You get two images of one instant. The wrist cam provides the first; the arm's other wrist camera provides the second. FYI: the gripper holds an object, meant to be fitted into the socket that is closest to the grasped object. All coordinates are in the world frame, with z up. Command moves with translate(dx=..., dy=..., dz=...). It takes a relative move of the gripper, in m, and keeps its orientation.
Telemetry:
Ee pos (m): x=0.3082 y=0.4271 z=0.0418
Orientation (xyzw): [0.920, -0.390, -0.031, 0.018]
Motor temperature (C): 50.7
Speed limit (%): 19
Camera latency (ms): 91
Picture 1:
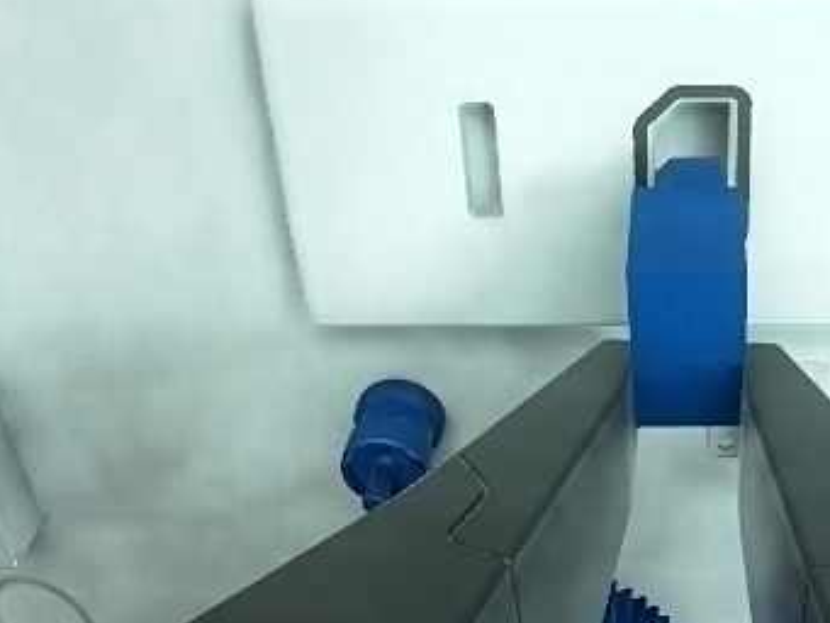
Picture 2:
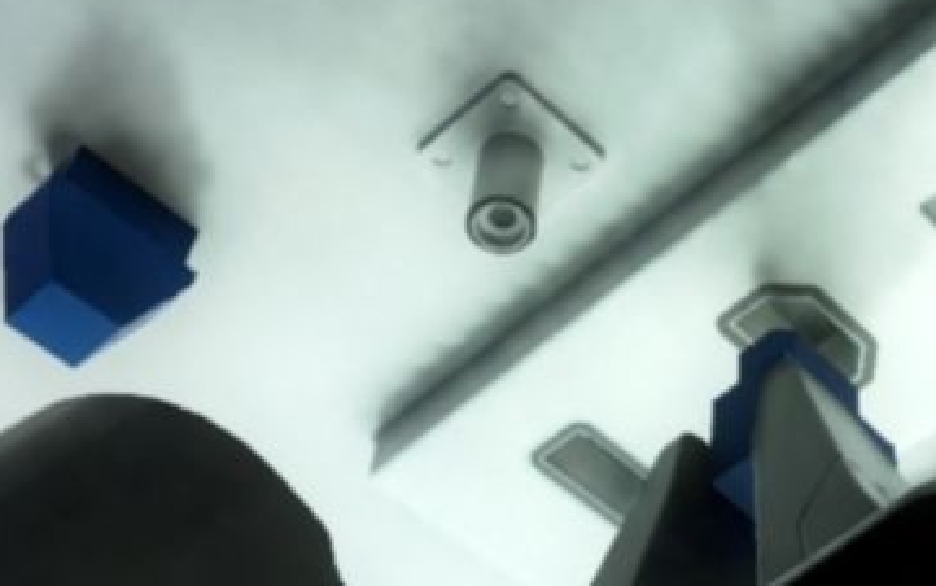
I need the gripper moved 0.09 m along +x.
translate(dx=0.0900, dy=0.0000, dz=0.0000)

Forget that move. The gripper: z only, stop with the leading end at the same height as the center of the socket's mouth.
translate(dx=0.0000, dy=0.0000, dz=-0.0088)
